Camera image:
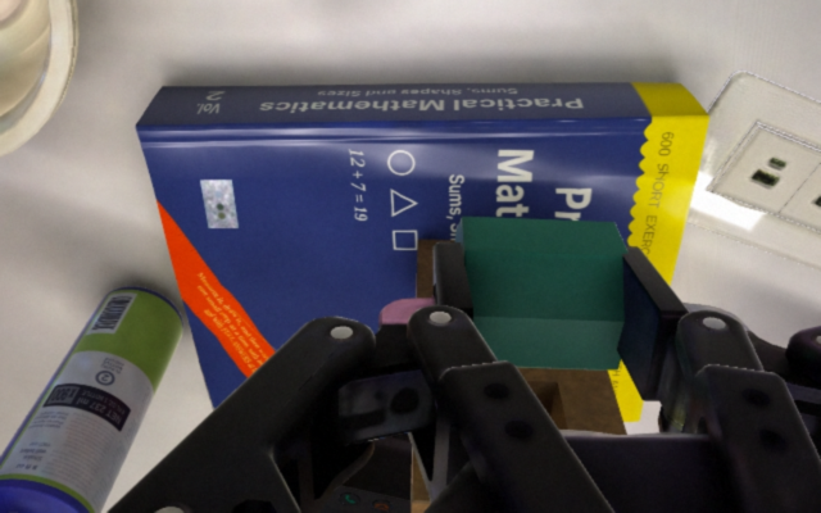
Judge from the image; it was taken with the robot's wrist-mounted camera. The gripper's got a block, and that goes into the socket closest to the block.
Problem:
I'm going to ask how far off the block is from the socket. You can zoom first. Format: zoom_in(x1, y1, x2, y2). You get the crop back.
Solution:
zoom_in(210, 43, 680, 513)
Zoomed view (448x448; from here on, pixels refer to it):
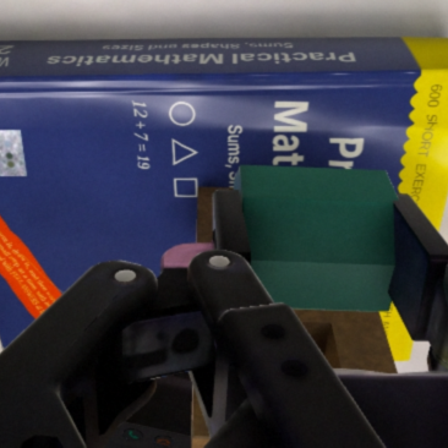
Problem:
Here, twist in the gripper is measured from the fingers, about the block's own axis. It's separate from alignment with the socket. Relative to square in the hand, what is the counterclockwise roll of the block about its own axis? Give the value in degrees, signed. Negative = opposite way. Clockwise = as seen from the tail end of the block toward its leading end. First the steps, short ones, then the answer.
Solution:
Across its leading end, its midline runs from (230, 288) to (365, 292)
Square in the fingers, that would run from (230, 288) to (365, 292)
So it's rolled about 0°
So: 0
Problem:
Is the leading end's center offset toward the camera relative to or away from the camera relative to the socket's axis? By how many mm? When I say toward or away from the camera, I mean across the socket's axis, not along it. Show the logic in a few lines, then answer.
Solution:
Leading end at (298, 290), socket at (279, 363)
Gap along the axis ≈ 43.9 mm
Pushed straight in, it lands at (281, 386)
Its miss has a component of 21.7 px toward the camera
Scale that way ≈ 2.32 px/mm
Offset = 21.7 / 2.32 = 9.4 mm
So: Toward, 9.4 mm
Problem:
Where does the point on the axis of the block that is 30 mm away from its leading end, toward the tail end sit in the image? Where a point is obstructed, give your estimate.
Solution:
(313, 207)
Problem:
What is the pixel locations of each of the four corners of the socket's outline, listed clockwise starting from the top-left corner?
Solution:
(218, 319), (331, 322), (350, 414), (220, 410)
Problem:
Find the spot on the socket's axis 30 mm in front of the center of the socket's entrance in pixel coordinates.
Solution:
(289, 301)
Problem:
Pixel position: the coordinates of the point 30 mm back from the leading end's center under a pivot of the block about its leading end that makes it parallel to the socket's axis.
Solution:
(312, 208)
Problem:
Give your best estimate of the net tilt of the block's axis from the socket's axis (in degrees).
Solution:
1°
